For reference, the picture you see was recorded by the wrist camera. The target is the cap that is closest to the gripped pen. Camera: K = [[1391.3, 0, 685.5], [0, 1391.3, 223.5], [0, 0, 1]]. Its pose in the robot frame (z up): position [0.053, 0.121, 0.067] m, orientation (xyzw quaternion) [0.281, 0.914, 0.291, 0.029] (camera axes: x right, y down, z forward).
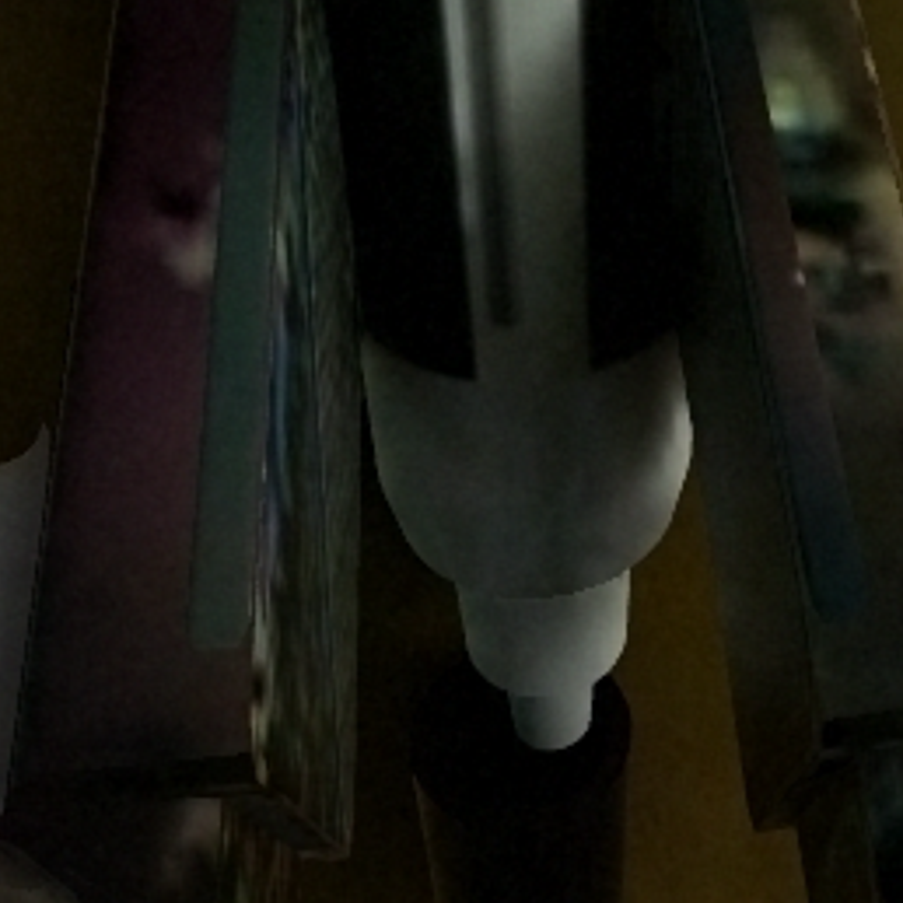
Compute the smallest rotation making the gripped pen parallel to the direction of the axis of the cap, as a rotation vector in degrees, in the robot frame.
[1, 0, -1]
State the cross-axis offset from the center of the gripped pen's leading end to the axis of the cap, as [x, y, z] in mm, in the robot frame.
[1.7, -1.1, 0.2]
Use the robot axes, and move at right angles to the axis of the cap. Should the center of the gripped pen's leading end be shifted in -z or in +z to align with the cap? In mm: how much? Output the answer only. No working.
0 mm
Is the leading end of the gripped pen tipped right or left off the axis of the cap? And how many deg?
right, 0.5°
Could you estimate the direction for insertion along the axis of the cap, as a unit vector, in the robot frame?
[0.55, 0.83, 0.00]
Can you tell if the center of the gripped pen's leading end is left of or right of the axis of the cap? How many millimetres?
right, 2 mm
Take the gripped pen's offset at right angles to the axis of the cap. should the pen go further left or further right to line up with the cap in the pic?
further left
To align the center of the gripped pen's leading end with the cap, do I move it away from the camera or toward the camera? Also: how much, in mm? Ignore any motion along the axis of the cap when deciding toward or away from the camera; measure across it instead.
0 mm
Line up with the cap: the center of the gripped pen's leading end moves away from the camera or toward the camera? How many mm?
0 mm
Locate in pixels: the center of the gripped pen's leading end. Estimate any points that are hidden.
[552, 716]
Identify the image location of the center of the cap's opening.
[521, 730]
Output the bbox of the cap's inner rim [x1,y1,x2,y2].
[430, 658, 610, 811]
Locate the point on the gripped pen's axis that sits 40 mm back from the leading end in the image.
[521, 199]
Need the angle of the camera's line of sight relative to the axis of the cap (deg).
37.0°
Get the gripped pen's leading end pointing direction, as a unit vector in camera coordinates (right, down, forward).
[-0.02, 0.83, 0.56]
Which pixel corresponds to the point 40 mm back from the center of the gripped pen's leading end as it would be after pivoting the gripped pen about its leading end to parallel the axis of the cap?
[528, 193]
